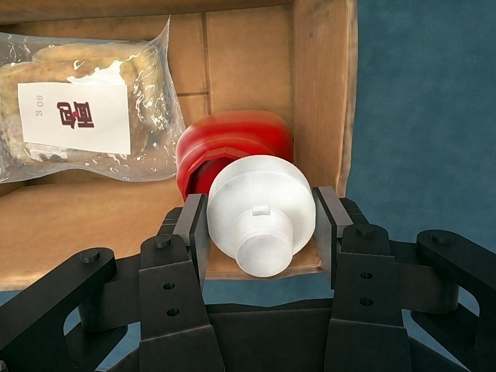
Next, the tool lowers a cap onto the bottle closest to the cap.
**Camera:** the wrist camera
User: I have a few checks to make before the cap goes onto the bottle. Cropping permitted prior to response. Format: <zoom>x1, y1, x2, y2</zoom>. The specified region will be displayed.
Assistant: <zoom>180, 70, 410, 300</zoom>
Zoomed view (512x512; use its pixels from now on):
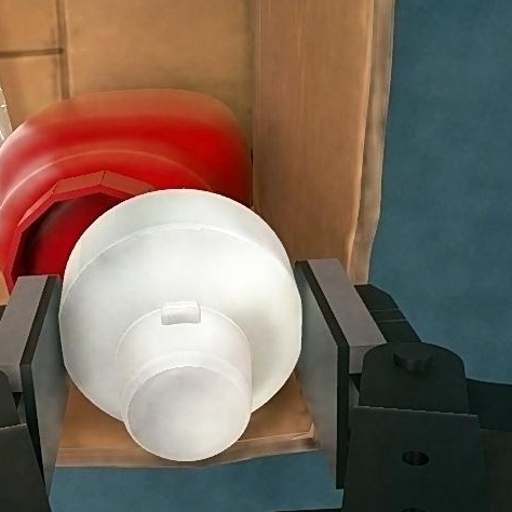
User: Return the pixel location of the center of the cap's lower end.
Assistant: (177, 292)
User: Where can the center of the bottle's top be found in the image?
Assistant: (98, 277)
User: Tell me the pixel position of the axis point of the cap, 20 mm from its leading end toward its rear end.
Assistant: (182, 355)
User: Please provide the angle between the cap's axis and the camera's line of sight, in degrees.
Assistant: 31
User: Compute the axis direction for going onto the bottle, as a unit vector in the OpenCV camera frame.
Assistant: [0.03, -0.29, 0.96]
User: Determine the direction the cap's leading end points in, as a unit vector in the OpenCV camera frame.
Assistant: [-0.01, -0.48, 0.88]
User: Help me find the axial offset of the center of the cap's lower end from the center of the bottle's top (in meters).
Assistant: 0.0062
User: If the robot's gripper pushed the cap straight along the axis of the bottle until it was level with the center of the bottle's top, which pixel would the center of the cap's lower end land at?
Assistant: (177, 281)
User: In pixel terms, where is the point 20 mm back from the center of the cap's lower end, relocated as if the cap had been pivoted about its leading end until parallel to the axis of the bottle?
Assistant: (177, 333)
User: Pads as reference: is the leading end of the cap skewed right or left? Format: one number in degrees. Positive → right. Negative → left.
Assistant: 0
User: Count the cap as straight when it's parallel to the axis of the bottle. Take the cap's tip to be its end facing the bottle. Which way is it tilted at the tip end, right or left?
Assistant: left
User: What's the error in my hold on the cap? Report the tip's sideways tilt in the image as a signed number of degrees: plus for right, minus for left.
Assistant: -4°
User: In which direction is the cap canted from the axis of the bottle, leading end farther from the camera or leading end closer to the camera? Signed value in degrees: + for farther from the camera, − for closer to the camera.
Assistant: -11
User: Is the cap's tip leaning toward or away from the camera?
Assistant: It's leaning toward the camera.
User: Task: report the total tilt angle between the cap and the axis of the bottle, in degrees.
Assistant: 12
